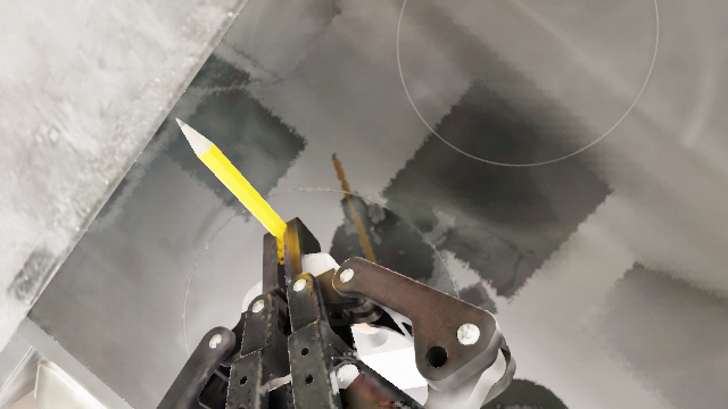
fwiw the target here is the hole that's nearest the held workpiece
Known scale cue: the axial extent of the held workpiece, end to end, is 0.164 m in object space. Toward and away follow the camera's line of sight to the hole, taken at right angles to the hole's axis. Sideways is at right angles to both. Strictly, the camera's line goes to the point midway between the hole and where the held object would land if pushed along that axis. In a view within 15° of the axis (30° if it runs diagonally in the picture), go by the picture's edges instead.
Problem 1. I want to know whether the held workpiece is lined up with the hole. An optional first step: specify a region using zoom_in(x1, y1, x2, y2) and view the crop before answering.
zoom_in(320, 289, 440, 409)
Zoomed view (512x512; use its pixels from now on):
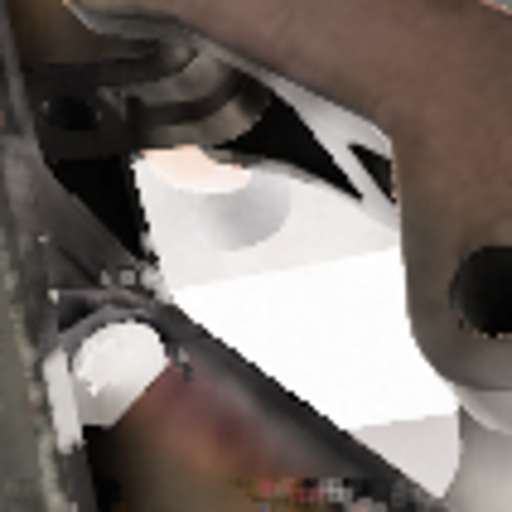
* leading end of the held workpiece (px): (224, 177)
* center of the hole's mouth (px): (244, 209)
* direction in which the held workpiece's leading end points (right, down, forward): [0.43, 0.64, 0.64]
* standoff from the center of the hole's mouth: 5 mm
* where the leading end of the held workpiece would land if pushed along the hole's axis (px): (239, 197)
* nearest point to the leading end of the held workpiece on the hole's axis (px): (229, 190)
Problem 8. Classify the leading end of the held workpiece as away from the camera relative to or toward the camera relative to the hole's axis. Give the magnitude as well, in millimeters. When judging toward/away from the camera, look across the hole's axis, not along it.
away, 2 mm
